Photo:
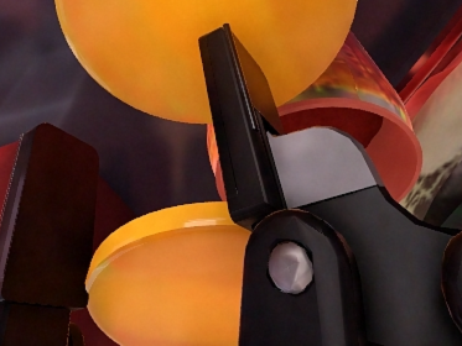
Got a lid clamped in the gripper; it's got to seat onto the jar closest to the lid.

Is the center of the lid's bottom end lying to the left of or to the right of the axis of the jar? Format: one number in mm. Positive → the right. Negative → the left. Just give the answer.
-28.0
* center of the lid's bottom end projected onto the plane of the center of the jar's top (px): (223, 180)
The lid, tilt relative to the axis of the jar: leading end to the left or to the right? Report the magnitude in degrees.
right, 1°
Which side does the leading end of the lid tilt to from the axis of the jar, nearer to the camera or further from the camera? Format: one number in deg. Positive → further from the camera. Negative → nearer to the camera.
3
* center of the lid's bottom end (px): (229, 294)
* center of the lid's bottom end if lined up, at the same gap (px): (353, 295)
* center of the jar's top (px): (315, 178)
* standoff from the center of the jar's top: 31.7 mm
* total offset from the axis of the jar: 28.4 mm
